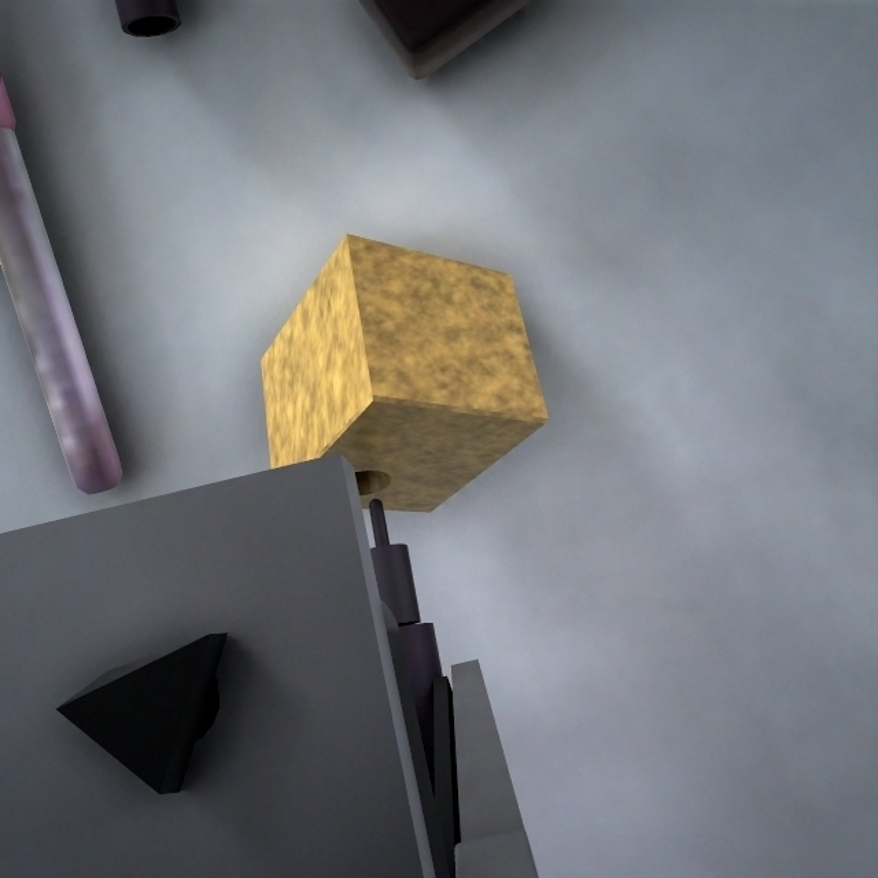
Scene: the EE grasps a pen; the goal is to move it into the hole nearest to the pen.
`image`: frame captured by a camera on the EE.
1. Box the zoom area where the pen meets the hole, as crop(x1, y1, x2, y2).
crop(200, 370, 460, 630)
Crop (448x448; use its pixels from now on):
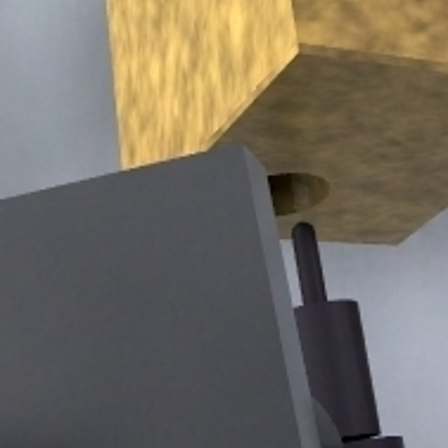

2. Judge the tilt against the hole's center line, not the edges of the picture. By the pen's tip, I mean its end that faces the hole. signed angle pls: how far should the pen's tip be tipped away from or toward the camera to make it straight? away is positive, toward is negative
+9°

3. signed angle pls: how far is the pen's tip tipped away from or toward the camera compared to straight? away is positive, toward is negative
-9°
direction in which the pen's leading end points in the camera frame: [-0.19, -0.94, 0.28]
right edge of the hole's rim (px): [331, 187]
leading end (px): [301, 222]

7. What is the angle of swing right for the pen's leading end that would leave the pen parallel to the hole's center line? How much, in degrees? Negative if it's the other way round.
1
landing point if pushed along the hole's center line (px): [297, 193]
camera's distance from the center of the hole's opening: 13.3 cm
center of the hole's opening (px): [278, 195]
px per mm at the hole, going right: 10.9
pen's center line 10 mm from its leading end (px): [319, 329]
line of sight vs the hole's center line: 67°
